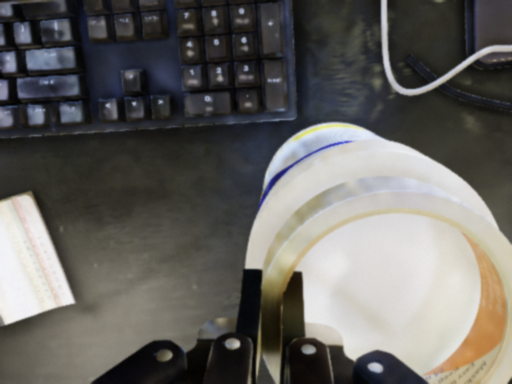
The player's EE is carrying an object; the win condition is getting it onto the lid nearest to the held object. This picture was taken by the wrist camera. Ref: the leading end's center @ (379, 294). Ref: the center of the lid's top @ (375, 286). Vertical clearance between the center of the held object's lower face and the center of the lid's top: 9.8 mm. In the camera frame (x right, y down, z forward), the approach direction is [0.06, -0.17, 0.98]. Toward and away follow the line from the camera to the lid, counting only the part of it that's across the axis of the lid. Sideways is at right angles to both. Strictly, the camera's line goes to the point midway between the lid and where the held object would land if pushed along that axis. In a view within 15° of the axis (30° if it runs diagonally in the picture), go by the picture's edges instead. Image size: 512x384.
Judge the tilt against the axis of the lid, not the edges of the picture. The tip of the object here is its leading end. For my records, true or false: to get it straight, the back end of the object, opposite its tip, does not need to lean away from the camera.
True
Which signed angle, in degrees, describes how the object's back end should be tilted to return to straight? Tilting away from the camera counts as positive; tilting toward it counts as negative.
-2.8°
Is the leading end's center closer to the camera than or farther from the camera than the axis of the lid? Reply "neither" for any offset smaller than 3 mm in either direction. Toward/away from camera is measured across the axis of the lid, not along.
neither
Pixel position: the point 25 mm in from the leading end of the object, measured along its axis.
(392, 323)
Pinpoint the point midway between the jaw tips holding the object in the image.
(272, 293)
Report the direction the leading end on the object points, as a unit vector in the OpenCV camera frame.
[0.03, -0.21, 0.98]
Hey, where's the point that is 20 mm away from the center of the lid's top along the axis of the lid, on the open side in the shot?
(383, 304)
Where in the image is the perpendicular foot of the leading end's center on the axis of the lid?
(379, 295)
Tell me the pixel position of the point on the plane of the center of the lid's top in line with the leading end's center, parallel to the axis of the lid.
(375, 285)
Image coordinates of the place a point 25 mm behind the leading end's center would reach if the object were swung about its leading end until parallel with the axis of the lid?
(391, 320)
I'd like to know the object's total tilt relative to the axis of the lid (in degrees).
2.8°
